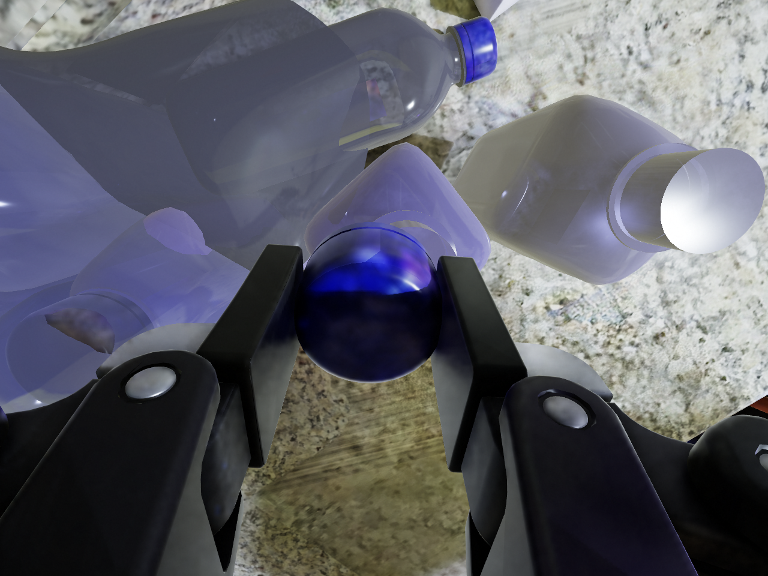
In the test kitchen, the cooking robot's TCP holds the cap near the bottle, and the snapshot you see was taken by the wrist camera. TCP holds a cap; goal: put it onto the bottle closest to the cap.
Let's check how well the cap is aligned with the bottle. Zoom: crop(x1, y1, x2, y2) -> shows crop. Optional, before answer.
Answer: crop(200, 60, 540, 400)
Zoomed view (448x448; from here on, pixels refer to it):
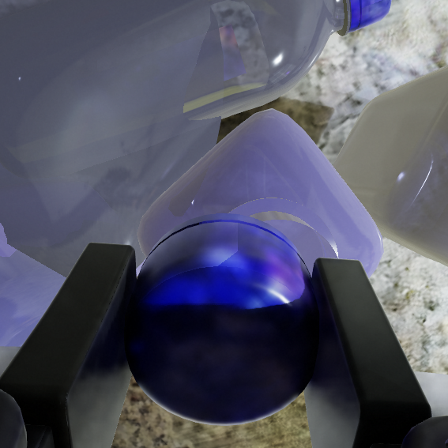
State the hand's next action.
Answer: Tilt the cap's tail end 14 degrees up in the image, pivoting on its leading end. Shift the cap 10.1 mm right and 0.5 mm down in the image. Then slide it straight on.
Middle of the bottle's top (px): (277, 285)
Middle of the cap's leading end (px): (225, 294)
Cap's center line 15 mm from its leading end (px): (223, 342)
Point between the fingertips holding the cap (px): (225, 303)
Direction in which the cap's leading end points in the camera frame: [-0.01, -0.49, 0.87]
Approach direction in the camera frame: [-0.02, -0.27, 0.96]
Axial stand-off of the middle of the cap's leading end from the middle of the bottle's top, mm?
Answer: Can't tell exactly from nearly end-on: about 3 to 14 mm. A look from the side would settle it.
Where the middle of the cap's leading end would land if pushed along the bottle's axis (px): (226, 283)
